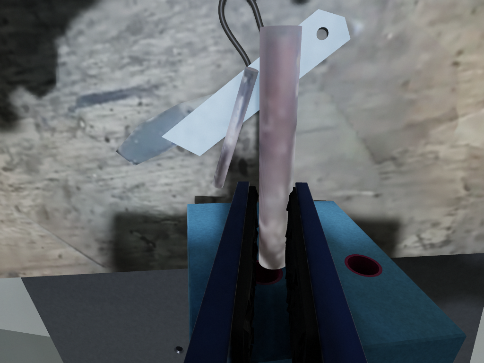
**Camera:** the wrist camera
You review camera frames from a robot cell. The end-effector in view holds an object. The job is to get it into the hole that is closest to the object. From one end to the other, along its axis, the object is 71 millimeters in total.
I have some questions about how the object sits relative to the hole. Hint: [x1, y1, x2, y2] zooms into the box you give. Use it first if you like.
[200, 140, 350, 290]
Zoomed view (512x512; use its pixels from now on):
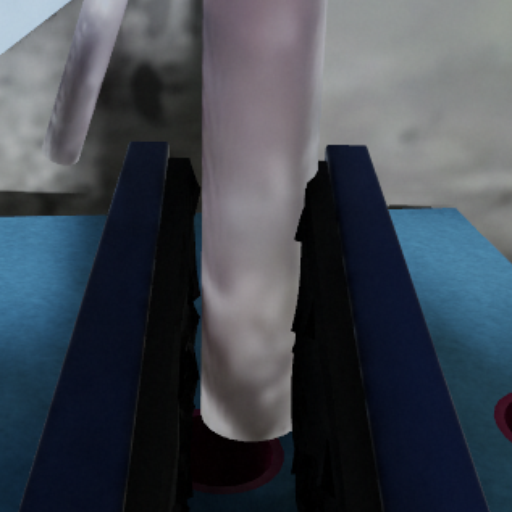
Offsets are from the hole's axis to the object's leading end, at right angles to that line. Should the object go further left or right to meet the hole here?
left
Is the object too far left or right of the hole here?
right
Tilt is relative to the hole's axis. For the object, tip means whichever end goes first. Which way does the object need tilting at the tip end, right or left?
Left
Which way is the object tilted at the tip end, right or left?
Right
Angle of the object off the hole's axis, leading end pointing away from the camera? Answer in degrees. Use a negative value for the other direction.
1
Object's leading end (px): [252, 410]
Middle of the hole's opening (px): [217, 450]
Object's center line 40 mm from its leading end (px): [264, 27]
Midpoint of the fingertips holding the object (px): [243, 268]
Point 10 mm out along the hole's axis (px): [227, 369]
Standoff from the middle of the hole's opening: 5.4 mm
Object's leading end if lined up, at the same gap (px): [222, 407]
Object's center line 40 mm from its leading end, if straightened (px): [306, 27]
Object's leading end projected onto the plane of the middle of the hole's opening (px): [246, 453]
